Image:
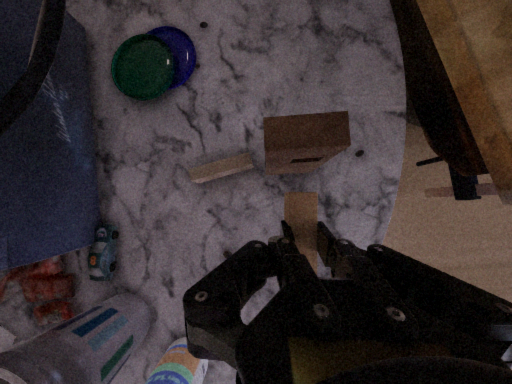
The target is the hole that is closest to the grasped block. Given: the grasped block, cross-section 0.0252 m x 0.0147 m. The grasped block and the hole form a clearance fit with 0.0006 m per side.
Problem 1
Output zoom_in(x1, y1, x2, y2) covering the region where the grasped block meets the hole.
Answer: zoom_in(240, 150, 390, 300)
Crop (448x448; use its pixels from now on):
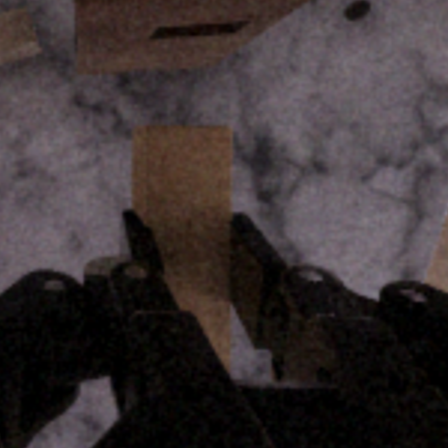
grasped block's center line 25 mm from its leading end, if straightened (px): (186, 211)
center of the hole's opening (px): (197, 30)
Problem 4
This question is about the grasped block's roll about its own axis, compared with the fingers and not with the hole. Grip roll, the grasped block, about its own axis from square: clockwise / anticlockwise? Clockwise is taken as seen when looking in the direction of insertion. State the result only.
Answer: clockwise
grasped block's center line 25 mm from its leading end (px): (180, 211)
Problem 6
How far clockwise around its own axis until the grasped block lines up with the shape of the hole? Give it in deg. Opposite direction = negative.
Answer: -11.0
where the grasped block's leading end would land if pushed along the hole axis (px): (174, 33)
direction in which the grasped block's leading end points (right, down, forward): [0.02, -1.00, 0.04]
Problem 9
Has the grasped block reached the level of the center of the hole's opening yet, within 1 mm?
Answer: no
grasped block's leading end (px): (180, 126)
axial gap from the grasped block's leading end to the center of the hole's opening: 28.0 mm
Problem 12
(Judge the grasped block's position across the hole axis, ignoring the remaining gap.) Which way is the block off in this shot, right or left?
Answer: It's off to the left.
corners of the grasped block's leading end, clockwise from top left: (132, 126), (147, 124), (232, 126), (210, 128)
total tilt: 4.3 degrees
